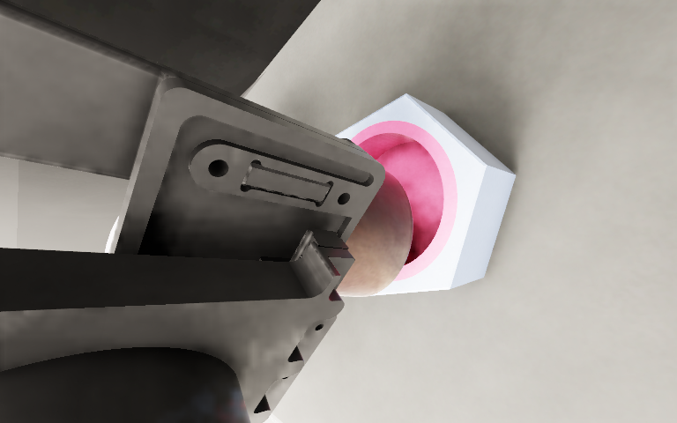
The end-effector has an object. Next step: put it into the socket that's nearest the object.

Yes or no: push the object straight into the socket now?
No. Swing the object's rear end 7.9 degrees toward the bottom of the picture and 5.5 degrees toward the viewer, pivoting on its leading end. Move the object 18.9 mm toward the top of the picture and 7.7 mm toward the viewer. Then push it straight in.
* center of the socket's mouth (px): (379, 201)
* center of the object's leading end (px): (361, 230)
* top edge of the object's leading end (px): (368, 168)
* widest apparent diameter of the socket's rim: 136 px
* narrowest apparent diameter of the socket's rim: 110 px
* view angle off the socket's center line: 37.1 degrees
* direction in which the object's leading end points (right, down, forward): [0.76, 0.16, 0.63]
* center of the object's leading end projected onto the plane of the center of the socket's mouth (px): (370, 230)
